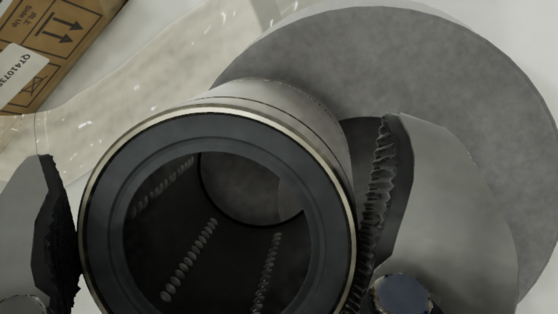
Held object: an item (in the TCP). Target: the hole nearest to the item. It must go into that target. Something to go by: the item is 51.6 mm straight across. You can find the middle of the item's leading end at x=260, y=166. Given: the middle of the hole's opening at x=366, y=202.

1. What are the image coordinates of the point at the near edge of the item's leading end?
x=273, y=77
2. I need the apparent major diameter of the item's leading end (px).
179 px
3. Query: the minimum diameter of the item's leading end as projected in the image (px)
173 px
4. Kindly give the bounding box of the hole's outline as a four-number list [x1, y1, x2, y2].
[277, 116, 457, 281]
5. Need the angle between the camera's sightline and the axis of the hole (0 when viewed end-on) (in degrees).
23°
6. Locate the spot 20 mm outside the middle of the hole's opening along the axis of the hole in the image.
x=367, y=231
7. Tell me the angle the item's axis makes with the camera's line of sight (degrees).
14°
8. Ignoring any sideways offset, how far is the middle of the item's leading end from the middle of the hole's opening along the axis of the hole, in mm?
6.0 mm
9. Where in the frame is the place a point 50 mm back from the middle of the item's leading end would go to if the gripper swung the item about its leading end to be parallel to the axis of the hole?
x=227, y=244
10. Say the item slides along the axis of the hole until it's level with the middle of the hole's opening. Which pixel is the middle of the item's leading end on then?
x=263, y=159
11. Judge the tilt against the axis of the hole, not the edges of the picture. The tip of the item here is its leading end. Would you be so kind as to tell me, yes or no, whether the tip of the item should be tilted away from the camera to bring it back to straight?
No
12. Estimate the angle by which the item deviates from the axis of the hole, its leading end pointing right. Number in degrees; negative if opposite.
0
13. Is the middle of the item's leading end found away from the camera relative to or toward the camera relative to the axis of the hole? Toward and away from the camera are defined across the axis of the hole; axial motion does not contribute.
toward
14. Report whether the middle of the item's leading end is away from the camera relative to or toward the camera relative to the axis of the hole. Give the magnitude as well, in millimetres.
toward, 8.1 mm
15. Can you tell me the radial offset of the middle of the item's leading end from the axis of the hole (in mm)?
33.2 mm
